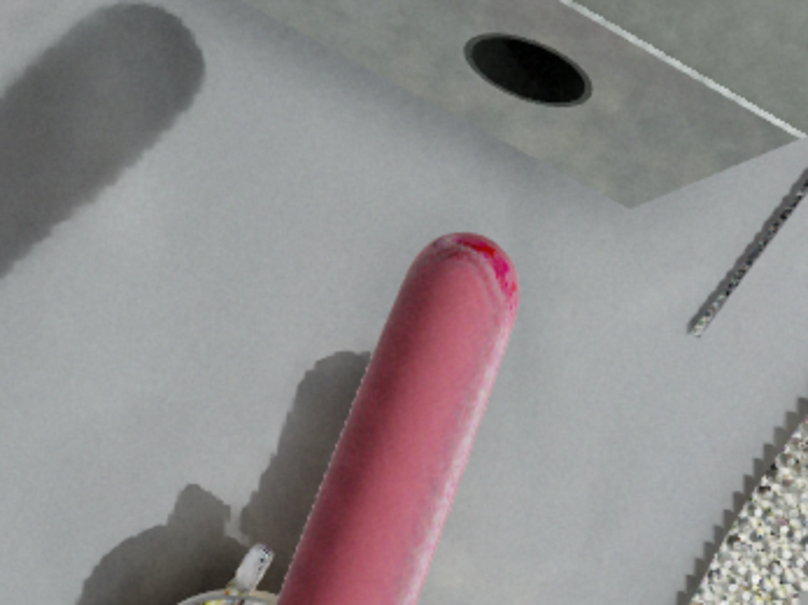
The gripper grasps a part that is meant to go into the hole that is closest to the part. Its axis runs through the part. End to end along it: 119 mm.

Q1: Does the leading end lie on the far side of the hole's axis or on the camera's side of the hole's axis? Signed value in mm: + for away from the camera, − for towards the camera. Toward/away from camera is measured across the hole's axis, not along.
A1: +1.8
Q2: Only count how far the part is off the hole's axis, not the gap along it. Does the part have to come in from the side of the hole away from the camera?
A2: Yes
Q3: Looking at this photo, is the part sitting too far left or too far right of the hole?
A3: It's sitting too far right.
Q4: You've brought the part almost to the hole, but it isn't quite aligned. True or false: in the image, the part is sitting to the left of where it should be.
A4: False
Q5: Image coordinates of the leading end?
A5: (481,239)
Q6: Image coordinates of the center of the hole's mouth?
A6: (527,71)
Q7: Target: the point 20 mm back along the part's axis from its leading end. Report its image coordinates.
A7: (422,401)
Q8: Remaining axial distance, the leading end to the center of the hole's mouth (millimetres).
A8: 21.0 mm
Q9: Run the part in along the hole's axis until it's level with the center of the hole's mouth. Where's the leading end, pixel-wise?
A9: (538,83)
